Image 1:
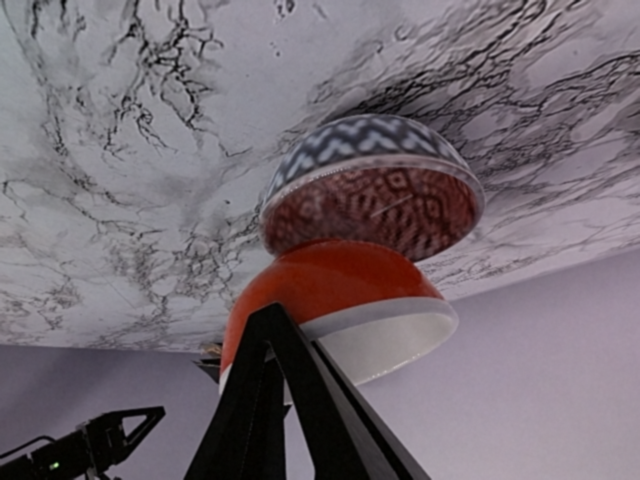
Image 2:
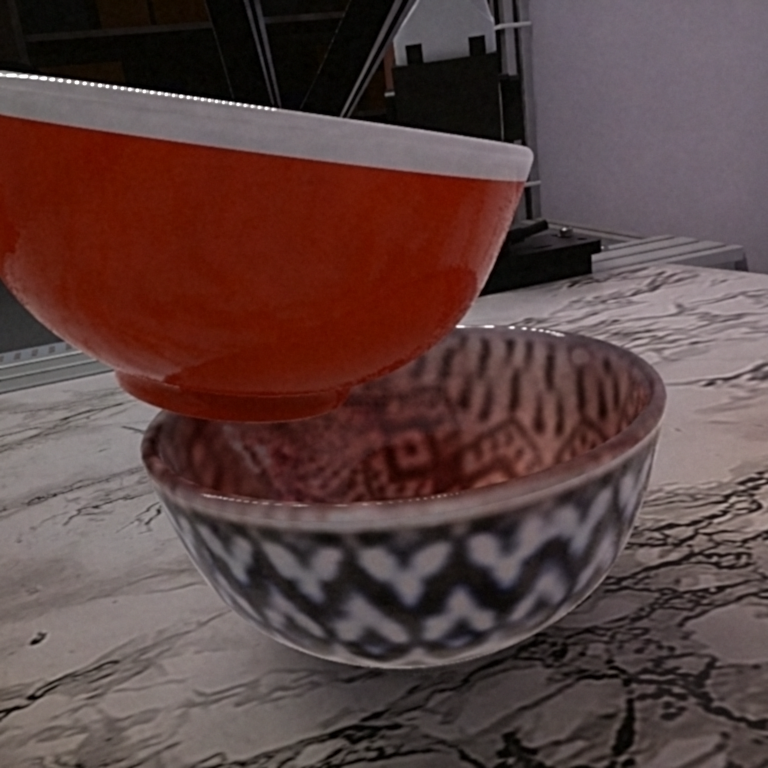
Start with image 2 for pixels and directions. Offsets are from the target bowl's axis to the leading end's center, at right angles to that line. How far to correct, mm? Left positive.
-37.5 mm
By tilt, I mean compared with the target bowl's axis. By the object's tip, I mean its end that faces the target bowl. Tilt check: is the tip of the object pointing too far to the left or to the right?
left
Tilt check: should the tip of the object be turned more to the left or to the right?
right
